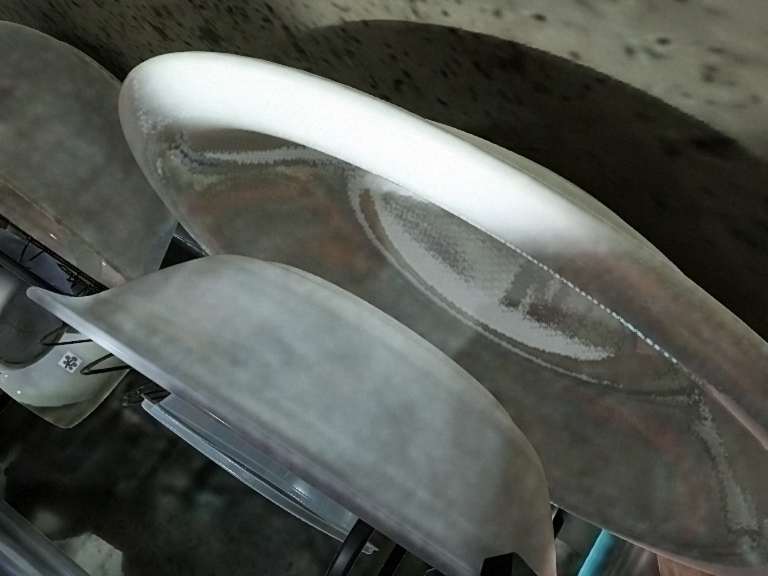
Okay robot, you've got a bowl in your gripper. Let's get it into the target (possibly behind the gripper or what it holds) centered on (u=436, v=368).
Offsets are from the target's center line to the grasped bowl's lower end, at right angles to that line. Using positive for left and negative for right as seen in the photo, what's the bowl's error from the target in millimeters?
+16.0 mm

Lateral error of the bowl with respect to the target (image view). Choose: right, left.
Left

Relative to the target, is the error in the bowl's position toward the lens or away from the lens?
Away from the lens

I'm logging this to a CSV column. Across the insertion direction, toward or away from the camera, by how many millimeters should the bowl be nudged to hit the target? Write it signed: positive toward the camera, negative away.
15.6
